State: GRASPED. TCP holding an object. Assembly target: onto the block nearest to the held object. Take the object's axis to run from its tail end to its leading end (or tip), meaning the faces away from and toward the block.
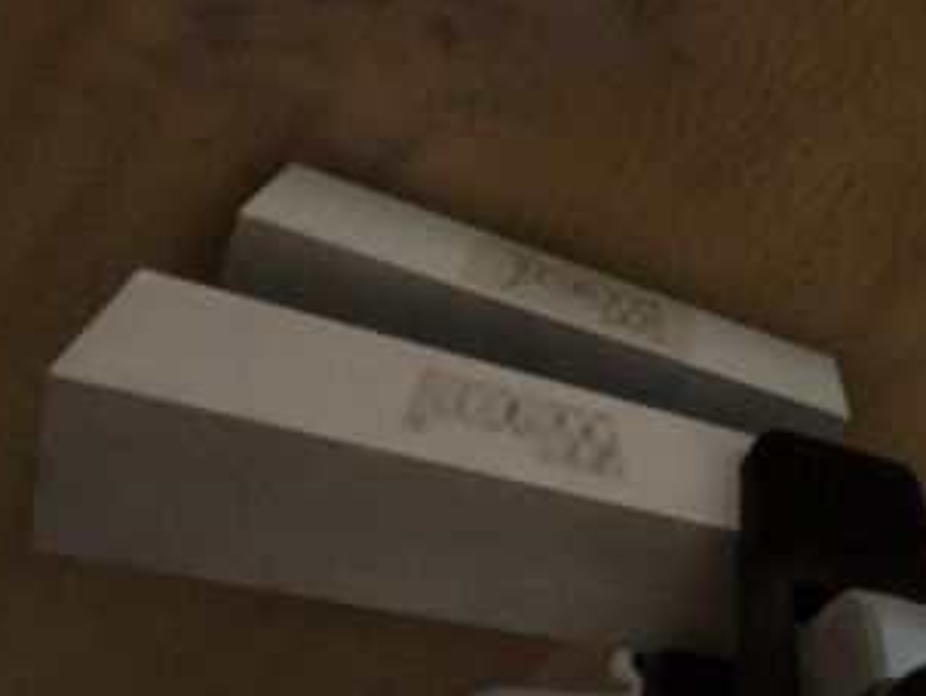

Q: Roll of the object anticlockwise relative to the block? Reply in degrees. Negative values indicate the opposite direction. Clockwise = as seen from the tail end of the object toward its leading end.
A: 1
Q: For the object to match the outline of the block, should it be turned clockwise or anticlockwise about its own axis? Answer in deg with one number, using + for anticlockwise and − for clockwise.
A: -1
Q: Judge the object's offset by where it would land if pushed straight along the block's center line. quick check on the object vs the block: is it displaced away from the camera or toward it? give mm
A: away from the camera, 1.4 mm
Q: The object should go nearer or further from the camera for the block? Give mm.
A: Nearer, 1.4 mm.
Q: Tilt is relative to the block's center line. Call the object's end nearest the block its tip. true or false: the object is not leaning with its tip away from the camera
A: true
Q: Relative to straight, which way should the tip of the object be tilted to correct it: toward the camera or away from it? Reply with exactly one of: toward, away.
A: away
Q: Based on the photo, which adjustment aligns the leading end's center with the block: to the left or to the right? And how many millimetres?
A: right, 3.4 mm
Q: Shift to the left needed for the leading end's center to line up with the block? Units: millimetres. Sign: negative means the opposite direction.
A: -3.4
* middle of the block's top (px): (544, 403)
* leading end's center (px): (502, 446)
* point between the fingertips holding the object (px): (777, 534)
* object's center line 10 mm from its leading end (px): (484, 516)
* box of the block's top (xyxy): [181, 205, 855, 550]
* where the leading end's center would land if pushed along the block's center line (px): (513, 407)
